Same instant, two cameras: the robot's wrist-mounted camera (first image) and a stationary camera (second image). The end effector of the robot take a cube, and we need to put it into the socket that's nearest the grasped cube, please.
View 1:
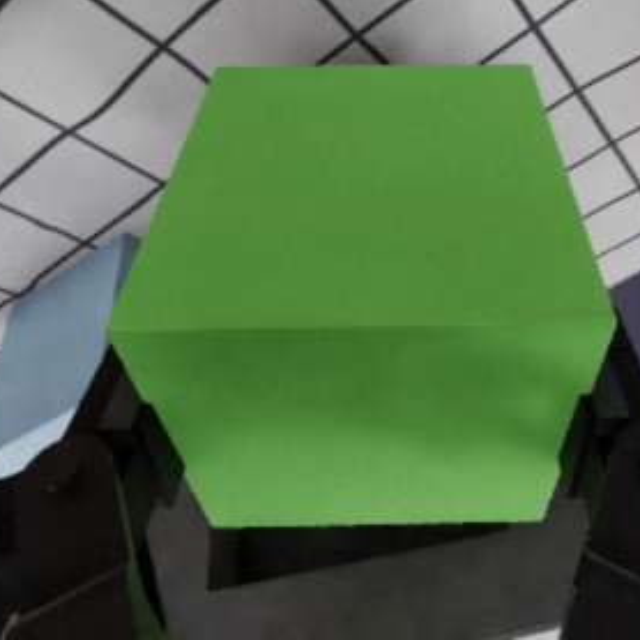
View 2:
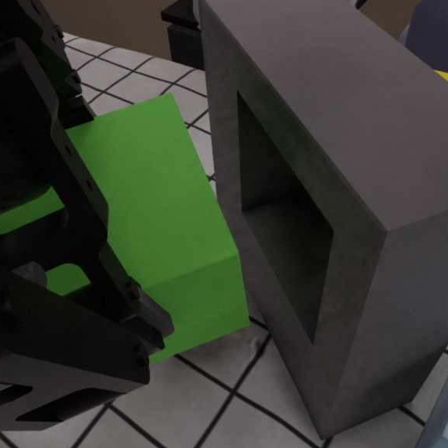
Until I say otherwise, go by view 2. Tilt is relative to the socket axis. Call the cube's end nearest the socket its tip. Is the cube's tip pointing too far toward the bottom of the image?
No

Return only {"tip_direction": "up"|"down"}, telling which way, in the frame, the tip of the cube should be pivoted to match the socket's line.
{"tip_direction": "down"}

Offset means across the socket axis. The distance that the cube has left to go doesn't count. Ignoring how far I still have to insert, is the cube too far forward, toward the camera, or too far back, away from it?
It's too far back.

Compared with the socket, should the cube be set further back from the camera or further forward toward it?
Further forward

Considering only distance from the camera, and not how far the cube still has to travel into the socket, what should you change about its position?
Move it closer to the camera

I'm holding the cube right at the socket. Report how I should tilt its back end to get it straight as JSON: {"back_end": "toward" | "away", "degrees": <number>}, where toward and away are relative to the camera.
{"back_end": "toward", "degrees": 6}

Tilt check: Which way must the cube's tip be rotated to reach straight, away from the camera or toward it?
The tip must be rotated 6° away from the camera.

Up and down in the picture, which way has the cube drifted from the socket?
Up

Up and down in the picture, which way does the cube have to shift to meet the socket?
Down

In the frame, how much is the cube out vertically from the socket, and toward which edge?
9 mm, toward the top edge
